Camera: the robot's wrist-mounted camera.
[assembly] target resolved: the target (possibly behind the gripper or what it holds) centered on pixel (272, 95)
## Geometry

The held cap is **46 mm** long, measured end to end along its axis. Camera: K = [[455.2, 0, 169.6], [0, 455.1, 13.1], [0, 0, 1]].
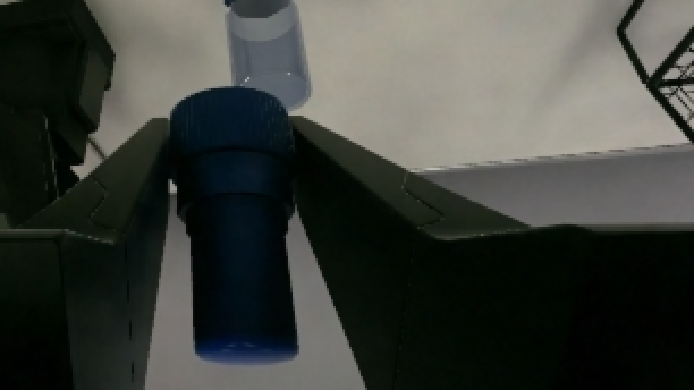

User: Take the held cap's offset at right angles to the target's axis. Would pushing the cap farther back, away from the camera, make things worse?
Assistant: No
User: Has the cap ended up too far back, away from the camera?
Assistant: No
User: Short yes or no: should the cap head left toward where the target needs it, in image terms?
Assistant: No
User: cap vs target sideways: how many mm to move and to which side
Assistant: 11.5 mm, right
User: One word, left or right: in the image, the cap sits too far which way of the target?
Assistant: left
